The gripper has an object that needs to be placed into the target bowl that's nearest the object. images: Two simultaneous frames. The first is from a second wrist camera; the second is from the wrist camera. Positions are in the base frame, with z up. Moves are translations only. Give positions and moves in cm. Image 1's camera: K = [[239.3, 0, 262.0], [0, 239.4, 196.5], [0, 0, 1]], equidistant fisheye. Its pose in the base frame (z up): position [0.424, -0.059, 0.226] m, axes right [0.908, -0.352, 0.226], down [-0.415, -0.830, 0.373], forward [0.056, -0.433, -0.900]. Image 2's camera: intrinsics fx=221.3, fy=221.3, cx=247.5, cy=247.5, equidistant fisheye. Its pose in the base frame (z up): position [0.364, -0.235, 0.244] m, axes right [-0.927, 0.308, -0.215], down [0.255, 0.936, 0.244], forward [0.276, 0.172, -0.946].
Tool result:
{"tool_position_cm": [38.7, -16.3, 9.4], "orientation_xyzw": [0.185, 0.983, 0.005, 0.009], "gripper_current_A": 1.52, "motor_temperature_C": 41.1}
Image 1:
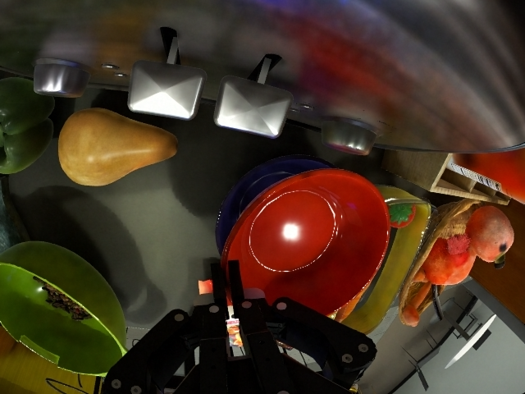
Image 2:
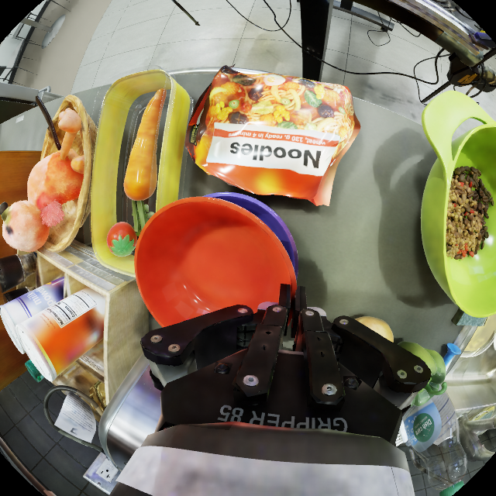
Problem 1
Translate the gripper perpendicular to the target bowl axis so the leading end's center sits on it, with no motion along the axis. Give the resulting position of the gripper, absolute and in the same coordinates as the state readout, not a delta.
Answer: [38.7, -16.3, 9.4]
